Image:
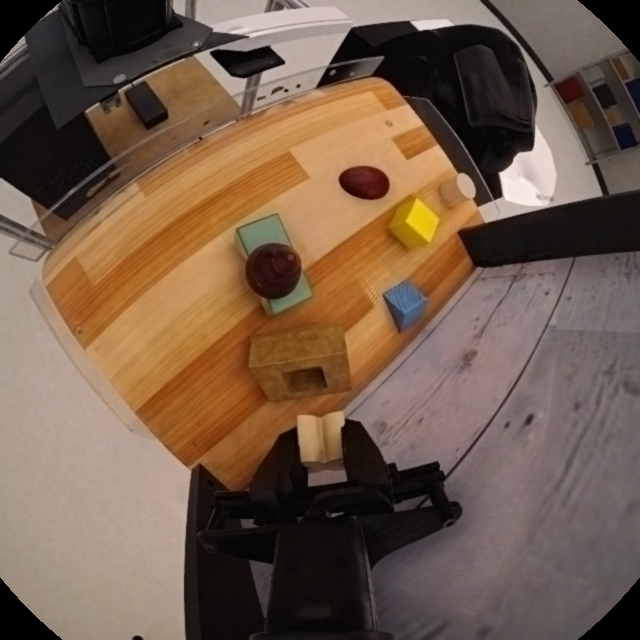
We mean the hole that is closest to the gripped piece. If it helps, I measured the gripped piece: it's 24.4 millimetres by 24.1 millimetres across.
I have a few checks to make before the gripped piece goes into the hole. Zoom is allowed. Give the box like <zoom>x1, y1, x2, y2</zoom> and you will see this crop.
<zoom>260, 330, 420, 490</zoom>
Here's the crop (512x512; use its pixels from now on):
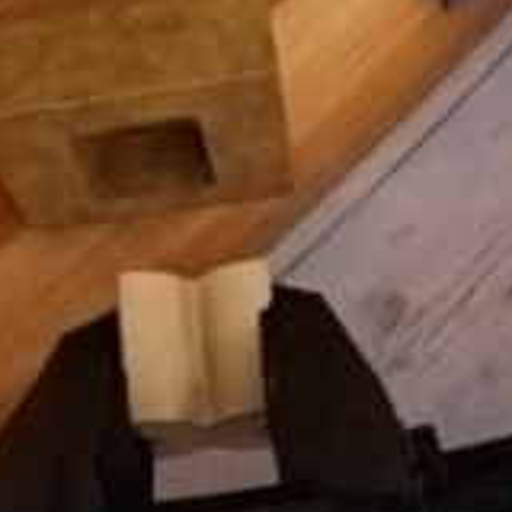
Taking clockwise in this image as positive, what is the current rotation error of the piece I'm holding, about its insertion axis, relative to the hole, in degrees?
+7°
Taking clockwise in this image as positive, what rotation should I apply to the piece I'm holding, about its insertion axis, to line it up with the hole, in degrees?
-7°
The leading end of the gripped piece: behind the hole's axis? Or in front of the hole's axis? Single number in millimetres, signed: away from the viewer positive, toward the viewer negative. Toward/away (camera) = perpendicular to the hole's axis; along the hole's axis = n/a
-4.1
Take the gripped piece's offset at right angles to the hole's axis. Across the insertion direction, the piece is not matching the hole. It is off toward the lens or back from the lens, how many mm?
Toward the lens, 4.1 mm.
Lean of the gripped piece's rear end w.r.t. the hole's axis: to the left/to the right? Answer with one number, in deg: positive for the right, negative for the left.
1
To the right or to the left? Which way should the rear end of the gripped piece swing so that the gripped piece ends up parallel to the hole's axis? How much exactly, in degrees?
1° left
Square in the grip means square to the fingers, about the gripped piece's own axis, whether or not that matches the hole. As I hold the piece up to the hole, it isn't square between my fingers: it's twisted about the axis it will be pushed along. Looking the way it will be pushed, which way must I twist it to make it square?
Counterclockwise
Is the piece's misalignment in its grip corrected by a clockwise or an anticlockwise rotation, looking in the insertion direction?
Anticlockwise
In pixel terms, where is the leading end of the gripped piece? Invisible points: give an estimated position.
(193, 296)
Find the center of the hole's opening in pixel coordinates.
(143, 162)
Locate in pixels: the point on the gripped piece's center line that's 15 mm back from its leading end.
(202, 377)
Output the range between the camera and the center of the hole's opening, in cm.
17.6 cm
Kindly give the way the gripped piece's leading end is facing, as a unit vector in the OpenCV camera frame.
[-0.10, -0.70, 0.71]
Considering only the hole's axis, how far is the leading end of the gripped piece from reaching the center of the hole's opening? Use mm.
31.2 mm
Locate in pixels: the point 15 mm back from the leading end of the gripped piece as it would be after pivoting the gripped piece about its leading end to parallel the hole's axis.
(201, 377)
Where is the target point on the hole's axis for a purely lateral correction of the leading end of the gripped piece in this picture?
(152, 308)
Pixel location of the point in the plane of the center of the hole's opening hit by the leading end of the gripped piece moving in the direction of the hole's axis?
(180, 147)
